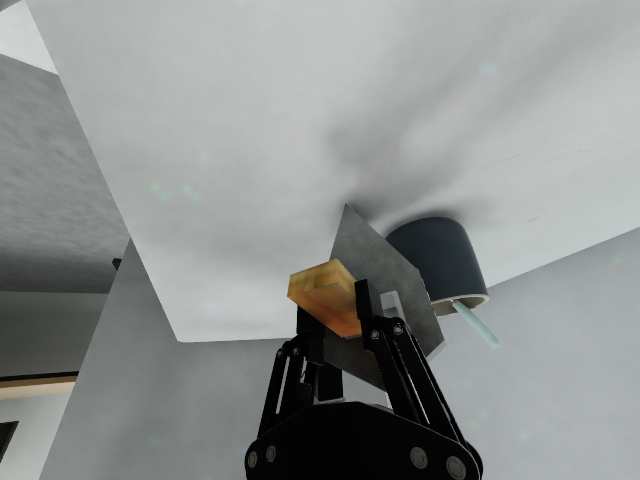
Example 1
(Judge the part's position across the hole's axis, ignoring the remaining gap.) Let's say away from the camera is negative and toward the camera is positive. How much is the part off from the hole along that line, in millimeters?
-2.2 mm
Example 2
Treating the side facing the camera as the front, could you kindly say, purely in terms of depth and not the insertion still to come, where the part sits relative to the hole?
Behind it
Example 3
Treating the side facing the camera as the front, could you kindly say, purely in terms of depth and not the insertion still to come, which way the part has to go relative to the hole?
Toward the front
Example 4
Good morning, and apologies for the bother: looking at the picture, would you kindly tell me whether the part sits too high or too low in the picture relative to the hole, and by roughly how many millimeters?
Too low, by 7.4 mm
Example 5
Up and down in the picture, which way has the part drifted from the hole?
Down
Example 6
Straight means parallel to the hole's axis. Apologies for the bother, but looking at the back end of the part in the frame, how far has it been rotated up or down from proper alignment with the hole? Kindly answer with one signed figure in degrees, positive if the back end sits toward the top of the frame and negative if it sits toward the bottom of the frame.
+9°
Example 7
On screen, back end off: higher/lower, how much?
Higher, 9°
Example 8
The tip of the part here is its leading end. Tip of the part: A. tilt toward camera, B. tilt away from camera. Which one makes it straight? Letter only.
B
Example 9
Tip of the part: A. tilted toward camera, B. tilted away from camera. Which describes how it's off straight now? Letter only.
A
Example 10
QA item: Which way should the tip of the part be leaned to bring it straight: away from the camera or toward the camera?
The tip should be leaned 12° away from the camera.
